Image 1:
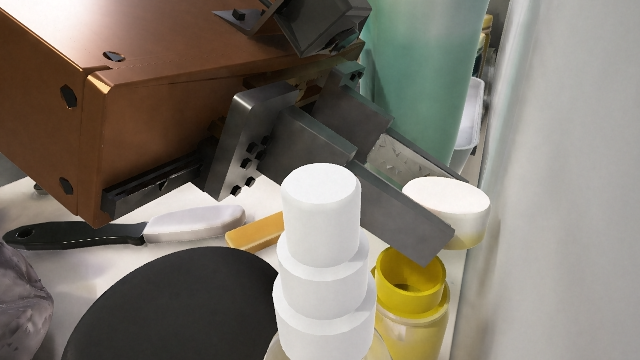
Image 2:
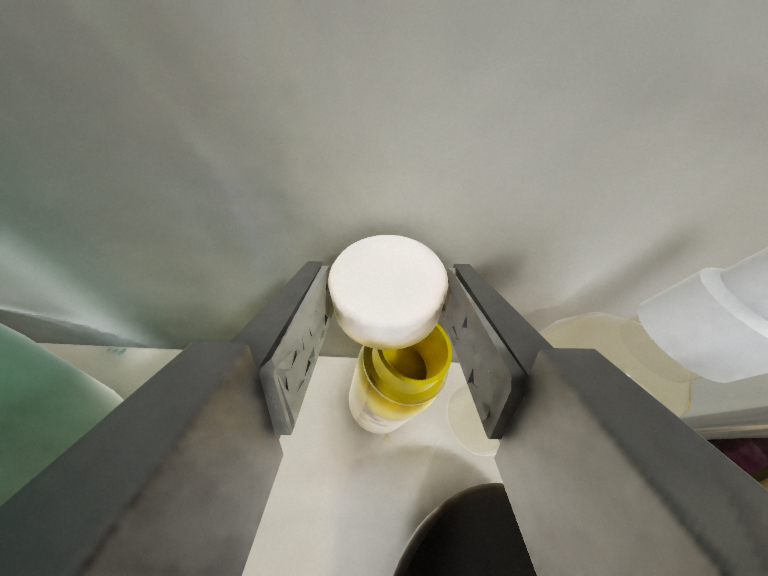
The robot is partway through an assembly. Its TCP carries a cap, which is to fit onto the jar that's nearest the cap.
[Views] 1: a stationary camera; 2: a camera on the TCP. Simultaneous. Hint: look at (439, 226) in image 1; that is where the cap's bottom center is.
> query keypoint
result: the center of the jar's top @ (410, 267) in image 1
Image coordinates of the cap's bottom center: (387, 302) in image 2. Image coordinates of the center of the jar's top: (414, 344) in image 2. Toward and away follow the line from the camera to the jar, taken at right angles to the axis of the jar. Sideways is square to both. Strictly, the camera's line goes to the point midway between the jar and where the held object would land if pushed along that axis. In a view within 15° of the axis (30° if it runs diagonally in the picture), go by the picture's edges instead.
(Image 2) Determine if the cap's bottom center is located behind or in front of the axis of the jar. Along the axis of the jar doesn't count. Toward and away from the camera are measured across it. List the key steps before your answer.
Image 2: bottom at (387, 302), jar at (414, 344)
Image 1: bottom at (439, 226), jar at (410, 267)
Let g be the gap along the axis, d the offset away from image 2's camera, and s the offset to the right in image 2
s ≈ -13.5 mm
In image 2 it looks 5.6 mm out along the axis: 0.5 g + 0.85 d + 0.14 s = 5.6
In image 1 it looks 17.0 mm out along the axis: 0.69 g - 0.39 d - 0.61 s = 17.0
Solving: g = 13.3 mm, d = 1.0 mm
Final answer: behind
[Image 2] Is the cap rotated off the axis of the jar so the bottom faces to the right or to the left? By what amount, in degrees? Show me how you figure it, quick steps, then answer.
Bottom at (387, 302)
10 mm back along its center line: (388, 281)
If it were straight, that would be at (394, 281)
The difference has a component of 5.8 px to the left
At about 3.7 px/mm, that's 5.8 / 3.7 = 1.6 mm
Its top leans asin(1.6 / 10) = 9° that way, so its bottom points to the right
Final answer: right, 9 degrees
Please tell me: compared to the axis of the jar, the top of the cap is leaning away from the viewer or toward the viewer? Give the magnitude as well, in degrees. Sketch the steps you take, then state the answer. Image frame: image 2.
Bottom at (387, 302)
10 mm back along its center line: (388, 281)
If it were straight, that would be at (394, 281)
The difference has a component of 2.2 px toward the viewer
At about 2.84 px/mm, that's 2.2 / 2.84 = 0.8 mm
Its top leans asin(0.8 / 10) = 5° that way, so its bottom points away from the viewer
Final answer: toward, 5 degrees
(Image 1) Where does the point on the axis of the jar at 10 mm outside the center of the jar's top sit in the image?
(413, 248)
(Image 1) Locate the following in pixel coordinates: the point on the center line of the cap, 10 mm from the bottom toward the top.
(444, 203)
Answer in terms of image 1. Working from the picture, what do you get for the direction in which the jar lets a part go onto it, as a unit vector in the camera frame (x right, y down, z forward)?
[0.03, 0.83, 0.56]
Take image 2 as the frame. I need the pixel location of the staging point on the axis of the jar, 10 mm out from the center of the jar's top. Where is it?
(424, 330)
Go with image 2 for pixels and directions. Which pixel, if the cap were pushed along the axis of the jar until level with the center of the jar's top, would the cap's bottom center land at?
(380, 324)
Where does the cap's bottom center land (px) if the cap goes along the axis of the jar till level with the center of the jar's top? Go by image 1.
(434, 251)
